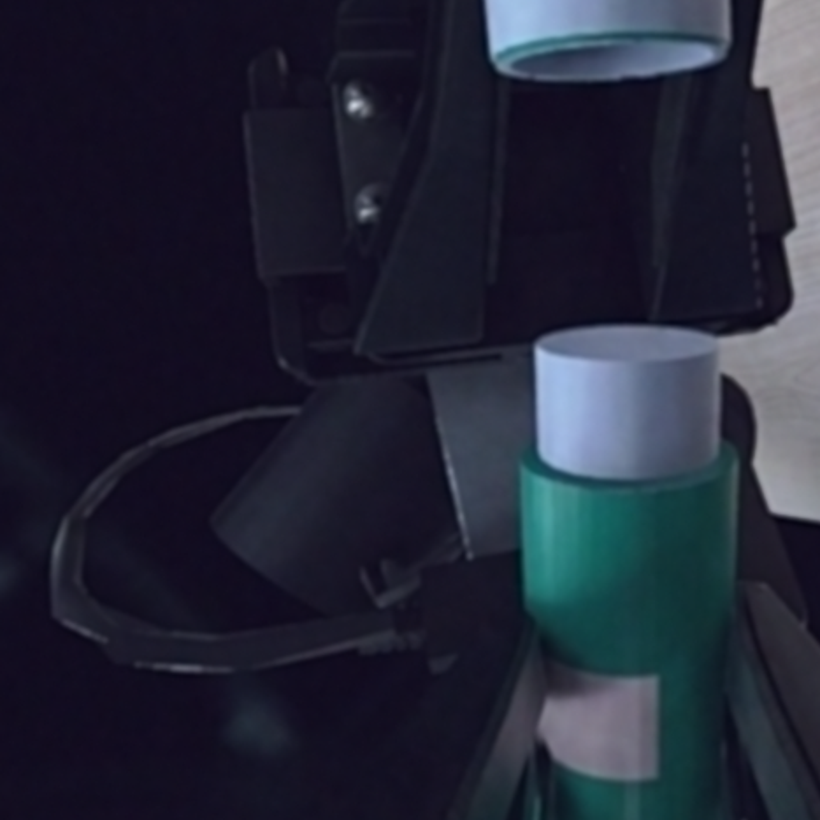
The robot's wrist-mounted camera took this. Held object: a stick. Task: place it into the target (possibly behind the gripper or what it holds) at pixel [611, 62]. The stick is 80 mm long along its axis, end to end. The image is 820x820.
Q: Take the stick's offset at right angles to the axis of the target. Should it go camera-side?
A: No.
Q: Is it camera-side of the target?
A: Yes.
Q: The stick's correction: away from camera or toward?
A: Away from the camera.
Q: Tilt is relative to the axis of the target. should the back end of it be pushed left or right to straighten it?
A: right
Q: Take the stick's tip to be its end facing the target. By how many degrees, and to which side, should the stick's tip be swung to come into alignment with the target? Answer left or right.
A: 3 degrees, left
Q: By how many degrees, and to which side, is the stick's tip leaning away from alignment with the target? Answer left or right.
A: 3 degrees, right
